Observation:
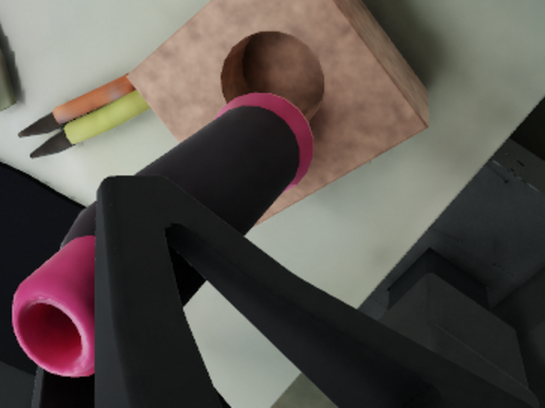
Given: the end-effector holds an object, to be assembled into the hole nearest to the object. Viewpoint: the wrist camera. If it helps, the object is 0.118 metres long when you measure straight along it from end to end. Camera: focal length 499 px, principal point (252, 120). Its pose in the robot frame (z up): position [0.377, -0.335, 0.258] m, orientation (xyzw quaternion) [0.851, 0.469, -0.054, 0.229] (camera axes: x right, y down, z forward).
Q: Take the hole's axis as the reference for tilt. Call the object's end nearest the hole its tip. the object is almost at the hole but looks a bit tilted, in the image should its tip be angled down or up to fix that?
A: its tip should be angled up.

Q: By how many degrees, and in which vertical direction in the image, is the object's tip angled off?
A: 5.7° down

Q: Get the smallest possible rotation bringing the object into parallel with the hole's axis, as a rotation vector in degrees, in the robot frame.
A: [2, 6, 0]

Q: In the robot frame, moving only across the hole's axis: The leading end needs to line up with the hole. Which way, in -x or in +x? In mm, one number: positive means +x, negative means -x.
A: -16

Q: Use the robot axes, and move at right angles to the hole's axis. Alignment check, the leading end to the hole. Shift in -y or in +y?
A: +y

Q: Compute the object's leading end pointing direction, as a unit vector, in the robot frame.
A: [0.10, -0.03, -0.99]

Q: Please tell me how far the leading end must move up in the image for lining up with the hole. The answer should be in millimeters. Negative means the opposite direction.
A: 20

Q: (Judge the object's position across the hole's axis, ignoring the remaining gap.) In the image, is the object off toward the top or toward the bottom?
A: Bottom

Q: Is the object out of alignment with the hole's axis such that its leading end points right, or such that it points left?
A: Right

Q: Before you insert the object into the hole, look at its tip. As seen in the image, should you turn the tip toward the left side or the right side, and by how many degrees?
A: The left side, 1.7 degrees

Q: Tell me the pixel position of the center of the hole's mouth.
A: (270, 84)

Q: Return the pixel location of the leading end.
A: (262, 143)

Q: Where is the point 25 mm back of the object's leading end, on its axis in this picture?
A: (238, 164)

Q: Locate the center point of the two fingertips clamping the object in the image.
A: (105, 230)

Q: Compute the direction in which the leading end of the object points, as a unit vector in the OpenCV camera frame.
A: [0.33, -0.24, 0.91]

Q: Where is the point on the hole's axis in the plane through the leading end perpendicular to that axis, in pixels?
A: (262, 92)

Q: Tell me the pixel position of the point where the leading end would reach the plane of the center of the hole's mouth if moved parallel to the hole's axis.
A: (270, 132)
